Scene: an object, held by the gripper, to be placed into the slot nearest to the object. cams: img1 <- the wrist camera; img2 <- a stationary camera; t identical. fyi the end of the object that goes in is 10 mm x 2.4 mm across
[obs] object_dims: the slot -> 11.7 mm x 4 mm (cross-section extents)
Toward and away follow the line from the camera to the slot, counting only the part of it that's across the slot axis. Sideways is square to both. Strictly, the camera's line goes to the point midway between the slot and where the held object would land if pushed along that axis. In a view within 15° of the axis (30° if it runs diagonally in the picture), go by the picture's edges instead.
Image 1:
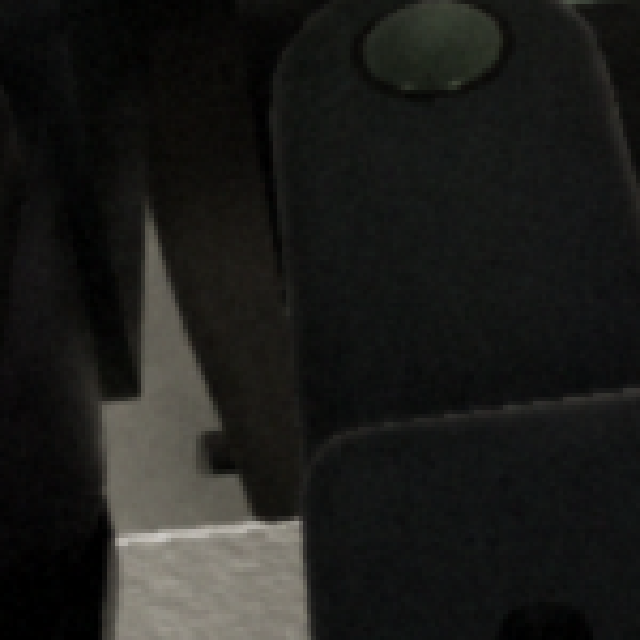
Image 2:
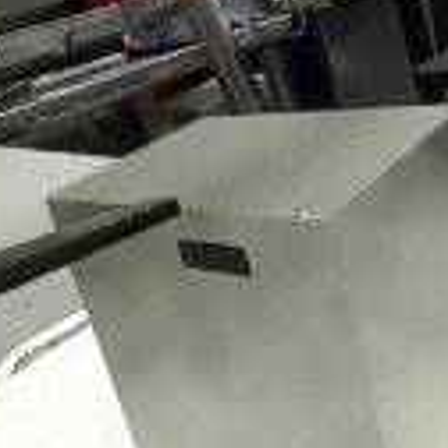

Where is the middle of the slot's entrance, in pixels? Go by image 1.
(285, 445)

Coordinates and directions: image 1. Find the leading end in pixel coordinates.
(317, 509)

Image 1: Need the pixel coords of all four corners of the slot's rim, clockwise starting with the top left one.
(197, 433), (374, 413), (376, 458), (196, 478)

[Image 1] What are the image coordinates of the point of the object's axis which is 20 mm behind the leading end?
(272, 309)

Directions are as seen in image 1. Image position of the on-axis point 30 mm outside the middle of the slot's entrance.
(211, 87)

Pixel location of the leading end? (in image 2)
(166, 204)

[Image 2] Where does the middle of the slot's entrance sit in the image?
(212, 257)

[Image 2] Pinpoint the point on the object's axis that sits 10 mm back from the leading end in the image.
(93, 233)

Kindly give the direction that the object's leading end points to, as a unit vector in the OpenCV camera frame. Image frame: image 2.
[0.62, -0.19, 0.76]

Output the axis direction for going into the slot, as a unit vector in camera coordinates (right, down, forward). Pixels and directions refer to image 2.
[0.59, -0.33, 0.74]

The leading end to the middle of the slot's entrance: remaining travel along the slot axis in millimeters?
2 mm

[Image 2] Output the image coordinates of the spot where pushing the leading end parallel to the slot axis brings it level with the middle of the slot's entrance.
(180, 195)

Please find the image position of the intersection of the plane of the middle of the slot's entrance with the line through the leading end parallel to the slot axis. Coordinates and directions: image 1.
(322, 535)

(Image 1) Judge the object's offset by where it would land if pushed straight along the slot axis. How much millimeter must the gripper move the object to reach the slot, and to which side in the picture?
1 mm to the left

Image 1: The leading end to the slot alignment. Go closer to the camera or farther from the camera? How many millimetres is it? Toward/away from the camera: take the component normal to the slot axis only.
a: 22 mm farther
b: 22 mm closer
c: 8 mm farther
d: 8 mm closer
c

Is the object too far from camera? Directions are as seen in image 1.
No

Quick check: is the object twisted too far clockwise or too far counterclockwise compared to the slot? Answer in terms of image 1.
counterclockwise

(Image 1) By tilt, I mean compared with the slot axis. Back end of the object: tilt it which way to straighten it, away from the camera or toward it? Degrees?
Away from the camera, 8°
